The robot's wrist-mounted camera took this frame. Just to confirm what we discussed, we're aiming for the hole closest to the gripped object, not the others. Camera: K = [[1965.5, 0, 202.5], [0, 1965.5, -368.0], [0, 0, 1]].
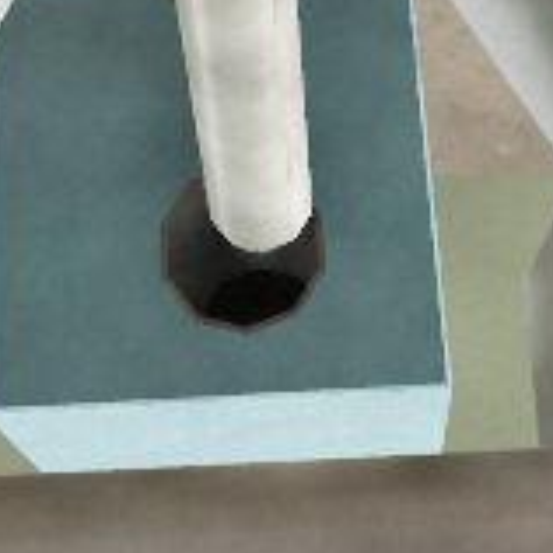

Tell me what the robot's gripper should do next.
Tilt the gripped object's back end 10.1 degrees toward the bottom of the picture, pivoting on its leading end. Move the gripped object 3 mm left. Then push it straight in.
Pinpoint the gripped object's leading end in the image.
(260, 201)
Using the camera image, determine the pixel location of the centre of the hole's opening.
(241, 247)
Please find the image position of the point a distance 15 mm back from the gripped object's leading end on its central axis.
(250, 118)
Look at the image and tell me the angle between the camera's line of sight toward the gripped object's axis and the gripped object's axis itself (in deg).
25.1
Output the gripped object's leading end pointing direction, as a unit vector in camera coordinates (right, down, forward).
[0.07, 0.66, 0.75]
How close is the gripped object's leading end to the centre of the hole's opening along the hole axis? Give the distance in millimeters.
Unclear when looking along the axis: probably 10 to 30 mm. A side view would settle it.
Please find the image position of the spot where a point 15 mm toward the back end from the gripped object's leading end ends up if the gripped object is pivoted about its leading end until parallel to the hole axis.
(250, 150)
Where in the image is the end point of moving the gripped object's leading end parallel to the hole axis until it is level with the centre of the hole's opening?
(269, 246)
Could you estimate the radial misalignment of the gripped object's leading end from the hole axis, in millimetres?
3
